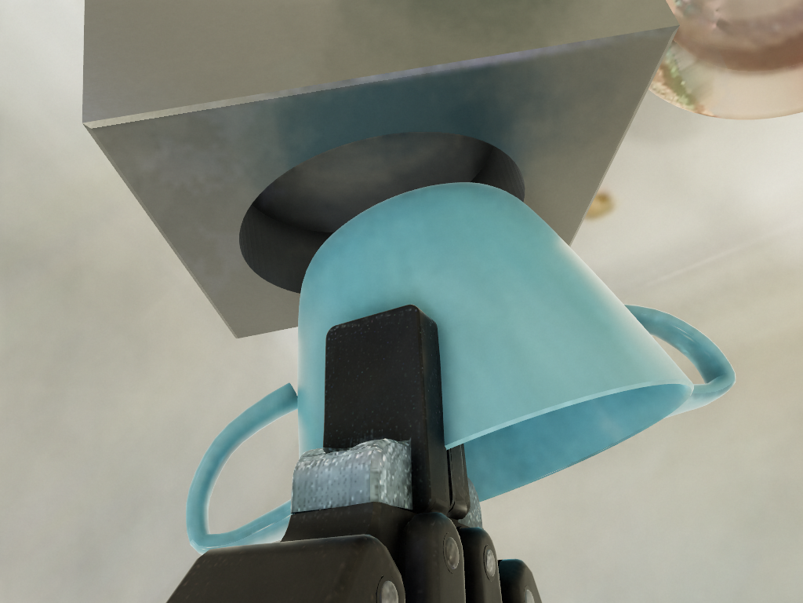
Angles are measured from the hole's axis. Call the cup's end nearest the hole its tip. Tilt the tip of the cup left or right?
Right

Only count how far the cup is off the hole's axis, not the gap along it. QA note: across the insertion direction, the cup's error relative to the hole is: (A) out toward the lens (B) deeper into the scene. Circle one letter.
B

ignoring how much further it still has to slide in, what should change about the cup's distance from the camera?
make it closer

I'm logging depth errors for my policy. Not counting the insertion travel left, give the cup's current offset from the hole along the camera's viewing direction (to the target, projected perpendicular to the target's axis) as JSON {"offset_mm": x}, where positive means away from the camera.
{"offset_mm": 5.5}

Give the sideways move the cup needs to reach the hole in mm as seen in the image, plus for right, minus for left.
-6.2 mm

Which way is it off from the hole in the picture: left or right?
Right

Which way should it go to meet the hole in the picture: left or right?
Left
